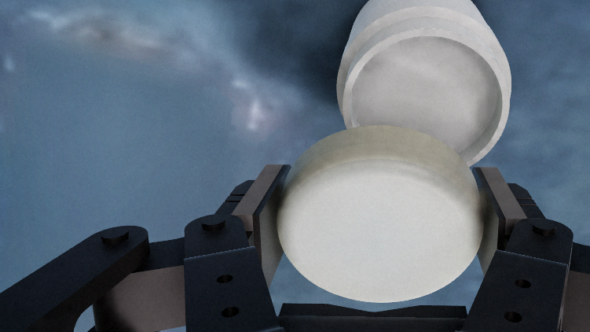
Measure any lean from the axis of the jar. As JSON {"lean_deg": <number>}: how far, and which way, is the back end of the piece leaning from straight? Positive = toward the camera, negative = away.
{"lean_deg": -6}
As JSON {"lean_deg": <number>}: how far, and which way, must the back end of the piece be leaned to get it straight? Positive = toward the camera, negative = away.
{"lean_deg": 6}
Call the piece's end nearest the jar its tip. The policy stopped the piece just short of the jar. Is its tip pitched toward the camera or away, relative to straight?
Its tip is pitched toward the camera.
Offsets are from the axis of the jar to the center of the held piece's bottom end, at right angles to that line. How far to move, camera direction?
28.2 mm toward the camera.
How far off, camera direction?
28.2 mm too far from the camera.
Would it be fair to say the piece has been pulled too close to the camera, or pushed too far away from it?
pushed
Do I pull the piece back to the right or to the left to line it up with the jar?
right
